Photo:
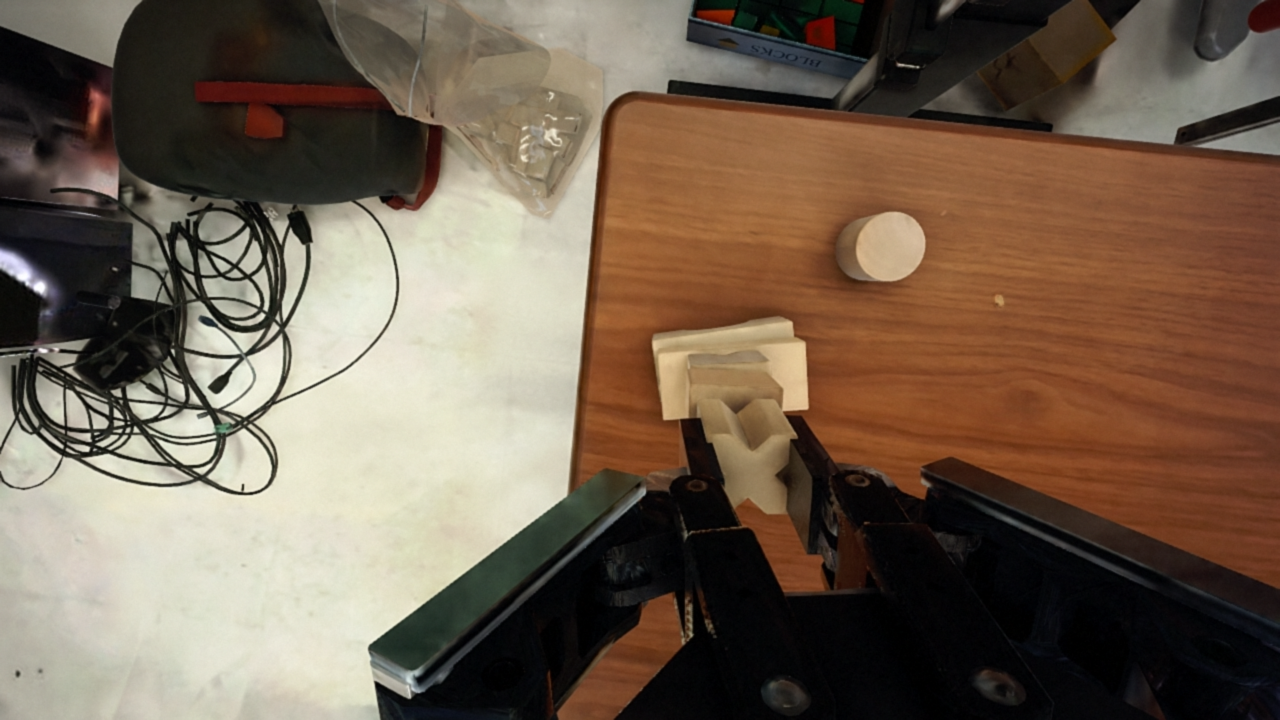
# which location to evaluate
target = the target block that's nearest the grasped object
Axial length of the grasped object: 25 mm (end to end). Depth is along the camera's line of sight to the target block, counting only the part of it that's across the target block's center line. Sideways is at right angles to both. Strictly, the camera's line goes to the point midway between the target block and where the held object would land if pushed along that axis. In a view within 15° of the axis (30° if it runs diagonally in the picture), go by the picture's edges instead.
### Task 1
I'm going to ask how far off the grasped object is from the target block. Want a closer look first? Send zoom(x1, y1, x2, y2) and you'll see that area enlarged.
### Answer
zoom(660, 340, 830, 510)
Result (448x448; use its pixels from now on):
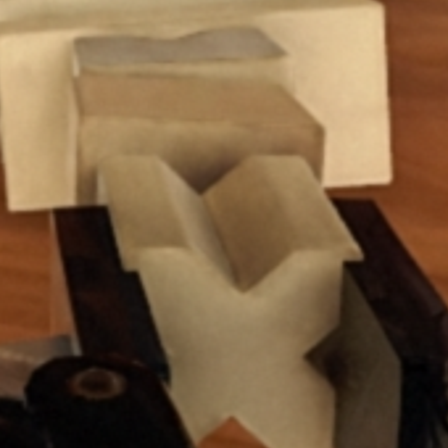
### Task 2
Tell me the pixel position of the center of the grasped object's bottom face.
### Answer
(196, 249)
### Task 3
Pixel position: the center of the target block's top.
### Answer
(196, 239)
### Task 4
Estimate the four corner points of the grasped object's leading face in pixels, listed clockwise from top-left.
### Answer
(98, 153), (305, 154), (289, 342), (90, 342)
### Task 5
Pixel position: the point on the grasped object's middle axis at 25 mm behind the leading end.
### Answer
(237, 356)
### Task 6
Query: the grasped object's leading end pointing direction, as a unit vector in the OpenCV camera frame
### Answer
[-0.01, -0.30, 0.95]
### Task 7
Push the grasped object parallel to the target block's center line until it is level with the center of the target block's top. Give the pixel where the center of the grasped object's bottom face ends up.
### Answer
(192, 240)
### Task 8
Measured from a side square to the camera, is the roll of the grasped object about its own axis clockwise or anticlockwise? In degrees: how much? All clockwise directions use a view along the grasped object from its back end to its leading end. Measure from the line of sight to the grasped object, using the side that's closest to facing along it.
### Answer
Clockwise, 23°
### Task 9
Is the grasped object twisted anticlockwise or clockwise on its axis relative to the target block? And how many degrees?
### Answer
Anticlockwise, 1°
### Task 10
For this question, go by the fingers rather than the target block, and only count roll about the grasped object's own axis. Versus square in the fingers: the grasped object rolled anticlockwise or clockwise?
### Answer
Clockwise
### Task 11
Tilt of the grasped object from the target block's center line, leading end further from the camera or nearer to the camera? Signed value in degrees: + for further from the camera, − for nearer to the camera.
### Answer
-10
